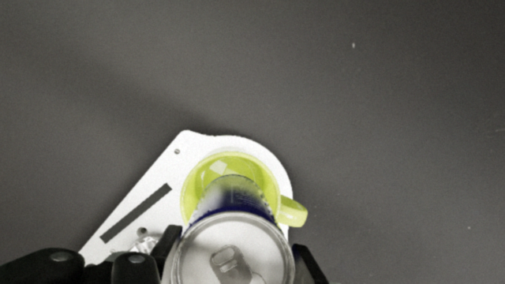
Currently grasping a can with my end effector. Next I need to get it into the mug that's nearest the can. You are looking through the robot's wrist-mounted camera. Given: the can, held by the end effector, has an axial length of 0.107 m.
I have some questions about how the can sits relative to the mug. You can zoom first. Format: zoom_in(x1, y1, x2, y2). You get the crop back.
zoom_in(130, 94, 320, 284)
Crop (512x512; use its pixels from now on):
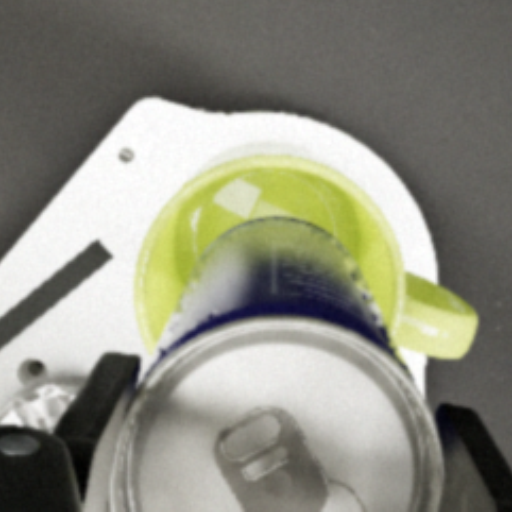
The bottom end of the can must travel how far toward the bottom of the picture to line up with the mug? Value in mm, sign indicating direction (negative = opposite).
3.8
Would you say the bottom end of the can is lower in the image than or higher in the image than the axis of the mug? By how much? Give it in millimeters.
Higher, 3.8 mm
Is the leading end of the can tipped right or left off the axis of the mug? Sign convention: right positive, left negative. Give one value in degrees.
1
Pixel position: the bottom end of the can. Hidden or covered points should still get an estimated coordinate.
(276, 306)
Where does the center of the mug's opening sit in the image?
(271, 291)
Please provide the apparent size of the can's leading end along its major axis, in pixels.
184 px
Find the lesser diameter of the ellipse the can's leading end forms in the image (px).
179 px
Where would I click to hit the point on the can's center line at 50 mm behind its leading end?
(276, 365)
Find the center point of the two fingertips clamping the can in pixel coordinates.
(279, 434)
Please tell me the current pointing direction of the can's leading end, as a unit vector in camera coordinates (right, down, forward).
[-0.06, -0.04, 1.00]
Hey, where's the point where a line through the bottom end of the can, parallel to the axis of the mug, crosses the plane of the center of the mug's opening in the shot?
(273, 279)
